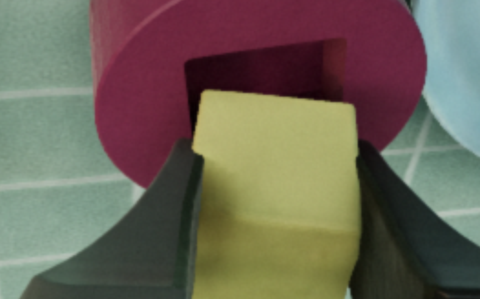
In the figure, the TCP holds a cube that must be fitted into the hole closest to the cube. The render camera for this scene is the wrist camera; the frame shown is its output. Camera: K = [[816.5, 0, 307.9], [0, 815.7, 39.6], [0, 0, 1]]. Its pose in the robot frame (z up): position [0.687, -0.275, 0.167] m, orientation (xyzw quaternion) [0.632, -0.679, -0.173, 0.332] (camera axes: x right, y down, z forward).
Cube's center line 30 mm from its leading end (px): (265, 257)
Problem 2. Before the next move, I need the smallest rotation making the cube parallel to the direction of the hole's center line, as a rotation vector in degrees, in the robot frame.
[15, -2, 0]
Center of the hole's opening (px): (268, 104)
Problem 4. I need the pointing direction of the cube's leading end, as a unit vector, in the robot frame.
[-0.03, -0.25, -0.97]
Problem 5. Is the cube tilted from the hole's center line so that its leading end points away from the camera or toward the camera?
Away
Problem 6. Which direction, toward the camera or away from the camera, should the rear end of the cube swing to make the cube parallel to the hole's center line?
Away
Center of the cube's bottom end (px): (273, 148)
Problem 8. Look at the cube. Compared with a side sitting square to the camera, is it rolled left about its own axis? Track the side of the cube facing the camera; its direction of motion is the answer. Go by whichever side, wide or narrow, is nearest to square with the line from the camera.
No
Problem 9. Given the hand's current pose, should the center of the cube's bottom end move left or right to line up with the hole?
Right
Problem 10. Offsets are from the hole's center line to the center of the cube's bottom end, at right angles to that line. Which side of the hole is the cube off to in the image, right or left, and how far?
Left, 1.6 mm
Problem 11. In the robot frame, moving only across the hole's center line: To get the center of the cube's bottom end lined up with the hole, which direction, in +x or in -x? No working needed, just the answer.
+x
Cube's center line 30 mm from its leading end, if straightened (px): (301, 256)
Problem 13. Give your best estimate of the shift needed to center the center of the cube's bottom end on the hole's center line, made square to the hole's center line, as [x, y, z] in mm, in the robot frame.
[7.0, -0.4, 0.0]
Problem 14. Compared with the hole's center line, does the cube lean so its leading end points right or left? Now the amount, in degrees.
Right, 14°
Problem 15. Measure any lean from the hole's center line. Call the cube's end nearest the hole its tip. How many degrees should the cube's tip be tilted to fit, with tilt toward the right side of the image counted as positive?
-14°
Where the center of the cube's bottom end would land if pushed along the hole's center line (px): (266, 124)
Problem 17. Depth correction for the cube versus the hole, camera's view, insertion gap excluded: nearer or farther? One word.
nearer
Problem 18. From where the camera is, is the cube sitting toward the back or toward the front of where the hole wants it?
back
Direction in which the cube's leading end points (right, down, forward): [0.02, -0.65, 0.76]
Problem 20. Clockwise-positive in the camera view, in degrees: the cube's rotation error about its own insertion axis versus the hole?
5°
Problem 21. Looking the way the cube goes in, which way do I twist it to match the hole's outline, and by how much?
Counterclockwise, 5°
